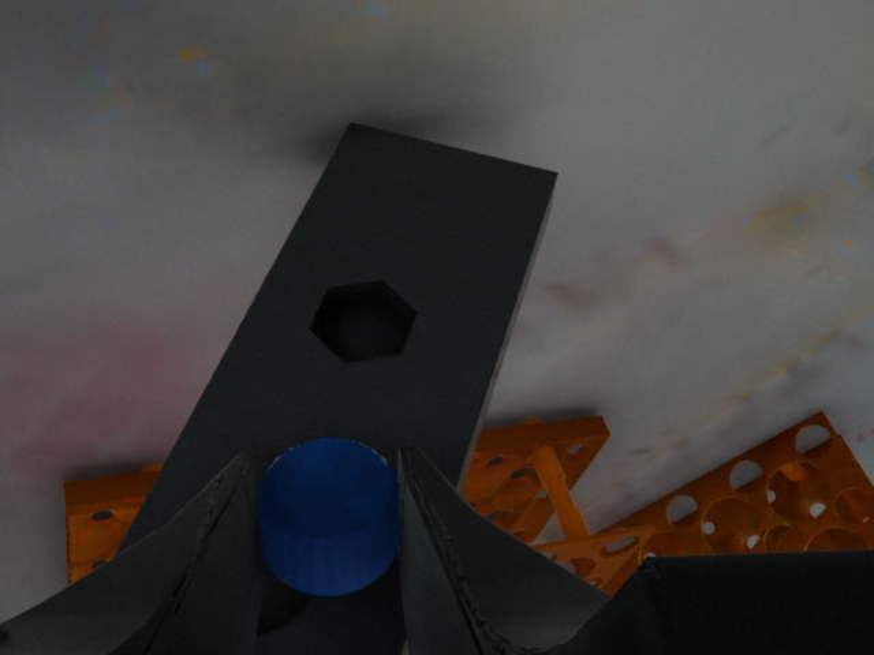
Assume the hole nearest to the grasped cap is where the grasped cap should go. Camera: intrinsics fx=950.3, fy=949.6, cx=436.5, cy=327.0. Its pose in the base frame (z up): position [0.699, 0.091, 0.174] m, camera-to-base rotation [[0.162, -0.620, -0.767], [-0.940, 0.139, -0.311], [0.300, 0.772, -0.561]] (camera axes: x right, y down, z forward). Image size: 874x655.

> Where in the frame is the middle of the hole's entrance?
(252, 569)

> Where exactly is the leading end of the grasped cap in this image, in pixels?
(331, 535)

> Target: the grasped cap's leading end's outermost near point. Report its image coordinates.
(345, 593)

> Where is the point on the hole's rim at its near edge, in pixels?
(263, 633)

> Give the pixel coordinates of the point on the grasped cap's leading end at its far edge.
(319, 483)

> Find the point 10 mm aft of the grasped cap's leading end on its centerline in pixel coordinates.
(328, 496)

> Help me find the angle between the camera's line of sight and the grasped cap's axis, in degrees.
36°

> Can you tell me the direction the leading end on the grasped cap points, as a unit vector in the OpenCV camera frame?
[-0.03, 0.74, 0.67]

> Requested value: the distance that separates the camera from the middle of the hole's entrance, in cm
17.7 cm

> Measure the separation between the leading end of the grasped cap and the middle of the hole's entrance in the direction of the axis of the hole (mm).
23 mm

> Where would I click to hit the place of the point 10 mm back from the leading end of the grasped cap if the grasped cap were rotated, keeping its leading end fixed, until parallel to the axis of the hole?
(328, 507)

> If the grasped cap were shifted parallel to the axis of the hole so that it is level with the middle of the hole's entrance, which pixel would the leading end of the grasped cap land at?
(337, 590)

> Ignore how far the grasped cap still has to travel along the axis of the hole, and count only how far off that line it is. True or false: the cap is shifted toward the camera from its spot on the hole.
True

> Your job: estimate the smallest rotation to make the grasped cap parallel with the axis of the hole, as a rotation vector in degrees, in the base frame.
[1, -11, 2]

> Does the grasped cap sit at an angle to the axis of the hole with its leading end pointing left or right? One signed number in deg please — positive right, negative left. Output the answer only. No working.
-2

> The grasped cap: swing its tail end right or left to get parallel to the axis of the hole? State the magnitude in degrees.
Left, 2°

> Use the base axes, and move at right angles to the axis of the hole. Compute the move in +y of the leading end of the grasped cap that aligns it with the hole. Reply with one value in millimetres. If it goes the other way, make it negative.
13

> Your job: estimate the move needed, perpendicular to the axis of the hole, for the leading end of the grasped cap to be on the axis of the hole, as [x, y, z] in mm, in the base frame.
[-1.6, 13.3, -8.0]

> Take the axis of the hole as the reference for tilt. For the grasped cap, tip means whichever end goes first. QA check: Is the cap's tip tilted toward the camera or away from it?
The tip is tilted 11° toward the camera.

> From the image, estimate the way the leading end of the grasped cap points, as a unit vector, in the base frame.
[-0.98, -0.08, 0.18]

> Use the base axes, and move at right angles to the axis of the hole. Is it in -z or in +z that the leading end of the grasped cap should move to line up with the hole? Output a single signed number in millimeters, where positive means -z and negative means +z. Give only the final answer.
8

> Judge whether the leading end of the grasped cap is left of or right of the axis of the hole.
Right

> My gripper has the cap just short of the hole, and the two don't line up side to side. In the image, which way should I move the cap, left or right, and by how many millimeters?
Left, 14 mm
